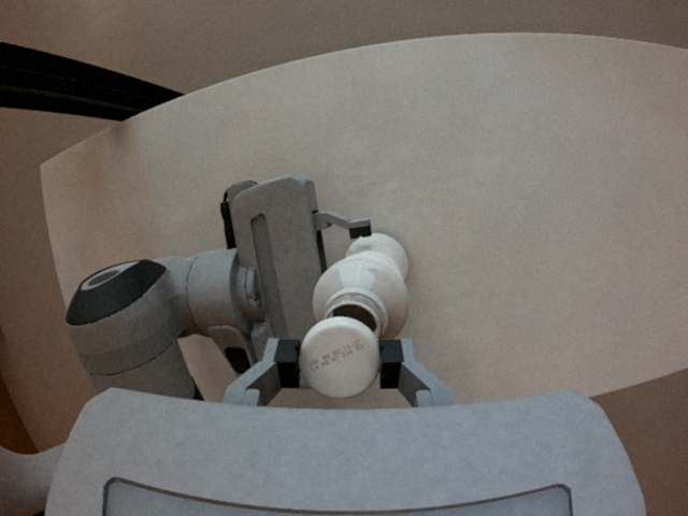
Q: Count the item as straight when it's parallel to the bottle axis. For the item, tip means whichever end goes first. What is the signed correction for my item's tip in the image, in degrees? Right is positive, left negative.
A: 5°
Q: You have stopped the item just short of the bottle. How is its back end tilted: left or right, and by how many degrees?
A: Right, 5°
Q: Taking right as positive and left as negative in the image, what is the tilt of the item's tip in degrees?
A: -5°
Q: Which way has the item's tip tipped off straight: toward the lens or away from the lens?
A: Away from the lens, by 12°.
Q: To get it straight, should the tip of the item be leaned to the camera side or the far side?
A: Lean it 12° to the camera side.
